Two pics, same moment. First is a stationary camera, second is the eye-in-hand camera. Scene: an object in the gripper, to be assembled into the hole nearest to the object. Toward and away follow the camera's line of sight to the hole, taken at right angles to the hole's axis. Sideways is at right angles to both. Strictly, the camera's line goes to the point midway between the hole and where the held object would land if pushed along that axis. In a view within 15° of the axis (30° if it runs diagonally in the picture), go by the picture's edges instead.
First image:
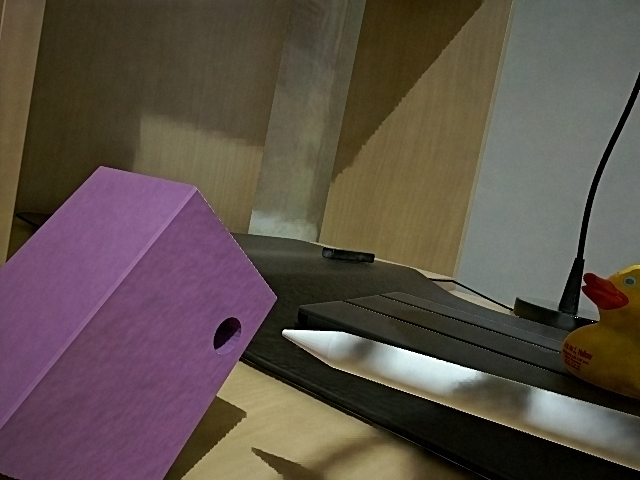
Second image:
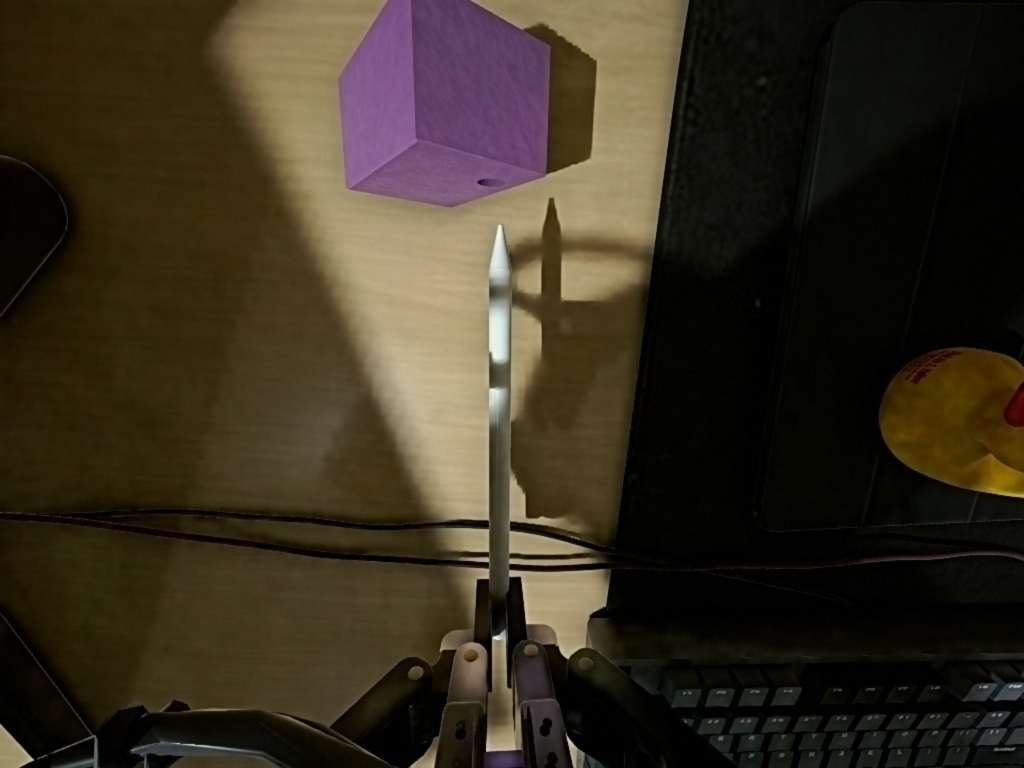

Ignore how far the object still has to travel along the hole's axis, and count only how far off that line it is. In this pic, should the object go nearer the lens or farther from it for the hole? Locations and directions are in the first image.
Nearer

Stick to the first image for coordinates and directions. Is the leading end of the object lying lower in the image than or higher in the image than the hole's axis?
Higher

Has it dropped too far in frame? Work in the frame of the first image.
No

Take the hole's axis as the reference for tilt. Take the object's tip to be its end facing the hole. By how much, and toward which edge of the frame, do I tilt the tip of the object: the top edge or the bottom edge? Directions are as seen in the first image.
3° toward the top edge

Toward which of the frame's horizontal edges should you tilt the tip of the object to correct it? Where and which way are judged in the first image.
Toward the top edge
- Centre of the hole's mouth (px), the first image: [227, 335]
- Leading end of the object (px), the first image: [283, 332]
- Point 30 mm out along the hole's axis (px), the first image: [315, 374]
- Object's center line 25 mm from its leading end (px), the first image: [366, 358]
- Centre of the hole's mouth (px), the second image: [491, 182]
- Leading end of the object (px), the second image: [500, 224]
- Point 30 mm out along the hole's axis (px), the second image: [491, 264]
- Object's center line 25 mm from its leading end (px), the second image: [500, 292]
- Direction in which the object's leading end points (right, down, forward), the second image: [0.01, -0.99, -0.17]
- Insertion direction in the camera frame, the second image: [0.02, -0.97, -0.23]
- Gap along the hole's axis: 15.6 mm
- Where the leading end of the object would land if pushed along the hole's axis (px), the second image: [501, 178]
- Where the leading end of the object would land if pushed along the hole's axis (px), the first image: [240, 315]

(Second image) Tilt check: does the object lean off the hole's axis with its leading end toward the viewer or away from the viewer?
Away

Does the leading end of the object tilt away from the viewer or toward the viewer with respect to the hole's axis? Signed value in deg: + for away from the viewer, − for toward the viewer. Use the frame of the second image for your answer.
4
